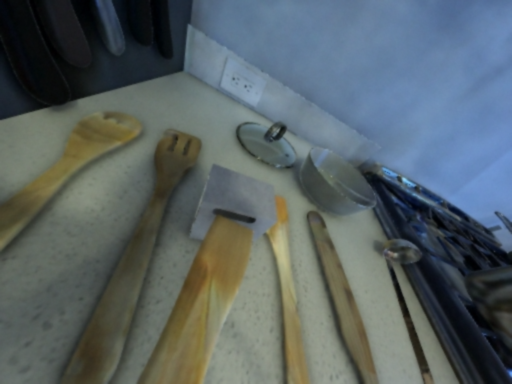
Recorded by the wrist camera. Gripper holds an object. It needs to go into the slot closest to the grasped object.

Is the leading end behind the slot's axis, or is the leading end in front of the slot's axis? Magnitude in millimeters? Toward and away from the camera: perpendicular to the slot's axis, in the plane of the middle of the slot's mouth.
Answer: behind, 2.9 mm
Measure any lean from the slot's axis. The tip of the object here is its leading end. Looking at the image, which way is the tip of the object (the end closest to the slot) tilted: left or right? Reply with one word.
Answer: right
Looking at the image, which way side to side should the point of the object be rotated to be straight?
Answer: Left
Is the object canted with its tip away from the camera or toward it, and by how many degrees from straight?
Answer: Tip away from the camera, 24°
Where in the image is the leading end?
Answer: (235, 223)
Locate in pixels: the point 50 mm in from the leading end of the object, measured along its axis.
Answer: (221, 270)
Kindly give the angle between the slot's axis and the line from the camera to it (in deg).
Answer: 58°
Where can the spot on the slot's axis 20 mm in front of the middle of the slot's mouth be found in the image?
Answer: (232, 236)
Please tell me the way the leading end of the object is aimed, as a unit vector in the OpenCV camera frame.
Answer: [0.05, -0.40, 0.91]
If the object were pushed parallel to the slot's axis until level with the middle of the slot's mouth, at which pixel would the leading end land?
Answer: (235, 218)
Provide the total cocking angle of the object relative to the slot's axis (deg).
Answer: 25°
